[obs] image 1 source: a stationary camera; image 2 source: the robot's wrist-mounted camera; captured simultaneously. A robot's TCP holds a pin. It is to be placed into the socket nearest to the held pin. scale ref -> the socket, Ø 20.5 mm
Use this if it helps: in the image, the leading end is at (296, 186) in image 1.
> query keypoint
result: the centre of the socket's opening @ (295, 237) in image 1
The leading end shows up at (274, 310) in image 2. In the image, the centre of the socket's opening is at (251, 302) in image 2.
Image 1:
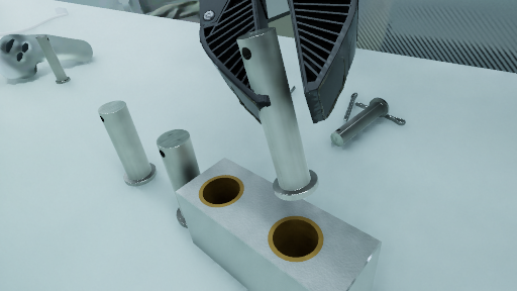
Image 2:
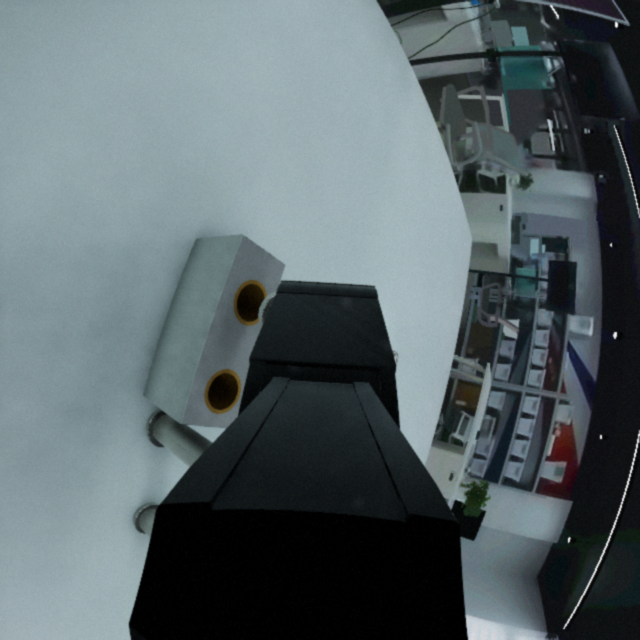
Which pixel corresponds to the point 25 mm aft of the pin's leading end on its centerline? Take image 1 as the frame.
(282, 134)
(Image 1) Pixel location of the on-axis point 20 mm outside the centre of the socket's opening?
(293, 206)
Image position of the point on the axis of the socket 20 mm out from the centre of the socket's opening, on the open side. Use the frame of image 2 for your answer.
(278, 306)
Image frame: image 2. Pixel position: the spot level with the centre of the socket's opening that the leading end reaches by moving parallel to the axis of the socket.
(240, 305)
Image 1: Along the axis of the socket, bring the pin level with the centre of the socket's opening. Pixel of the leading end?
(297, 224)
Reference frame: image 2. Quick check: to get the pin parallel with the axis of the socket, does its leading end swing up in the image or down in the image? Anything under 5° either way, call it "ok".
Down
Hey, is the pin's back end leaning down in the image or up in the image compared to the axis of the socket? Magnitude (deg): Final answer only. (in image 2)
13° down
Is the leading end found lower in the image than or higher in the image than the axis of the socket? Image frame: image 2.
Lower
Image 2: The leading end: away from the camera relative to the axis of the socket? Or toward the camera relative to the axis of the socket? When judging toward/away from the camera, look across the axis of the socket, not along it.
Toward
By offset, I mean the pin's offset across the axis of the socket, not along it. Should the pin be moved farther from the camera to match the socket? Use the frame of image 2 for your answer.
Yes
